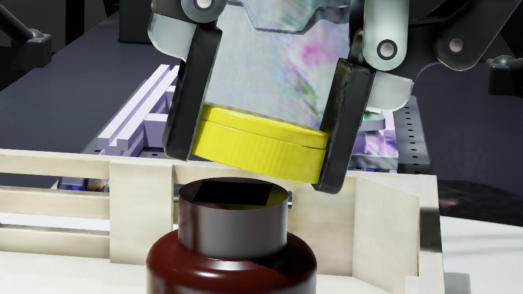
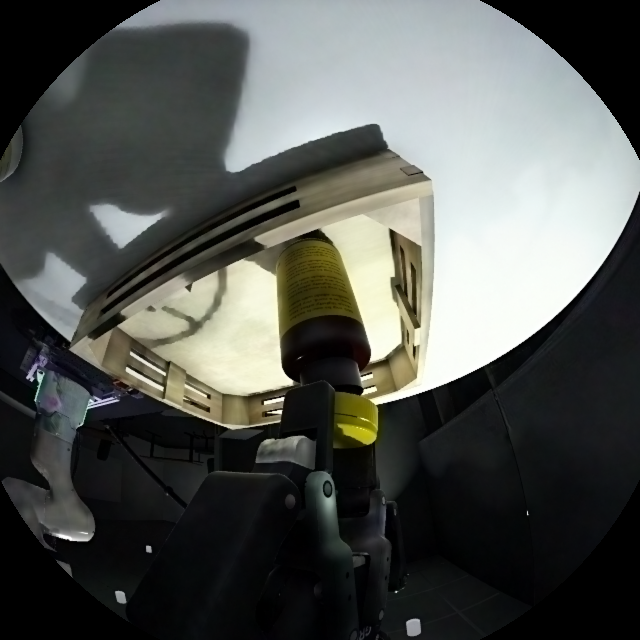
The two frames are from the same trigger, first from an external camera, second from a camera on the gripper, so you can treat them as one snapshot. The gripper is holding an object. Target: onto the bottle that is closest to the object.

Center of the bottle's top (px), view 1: [233, 192]
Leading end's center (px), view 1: [251, 165]
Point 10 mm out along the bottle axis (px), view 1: [234, 159]
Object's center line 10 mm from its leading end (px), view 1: [259, 132]
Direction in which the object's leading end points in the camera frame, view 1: [-0.25, 0.97, 0.07]
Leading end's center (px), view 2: [336, 410]
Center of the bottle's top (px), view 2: [333, 396]
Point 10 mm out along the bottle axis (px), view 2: [337, 415]
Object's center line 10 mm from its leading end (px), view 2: [334, 429]
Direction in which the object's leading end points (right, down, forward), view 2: [0.12, -0.71, 0.69]
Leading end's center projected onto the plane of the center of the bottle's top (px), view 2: [333, 393]
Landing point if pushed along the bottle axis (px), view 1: [250, 195]
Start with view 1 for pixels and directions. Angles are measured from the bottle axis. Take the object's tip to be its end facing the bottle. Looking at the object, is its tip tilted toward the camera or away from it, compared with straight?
toward
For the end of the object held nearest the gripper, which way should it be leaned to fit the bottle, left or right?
left
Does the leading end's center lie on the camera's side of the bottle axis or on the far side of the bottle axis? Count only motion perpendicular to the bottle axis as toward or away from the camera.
Camera's side
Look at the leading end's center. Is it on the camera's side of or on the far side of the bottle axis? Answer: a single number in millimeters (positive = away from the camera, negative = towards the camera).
-2
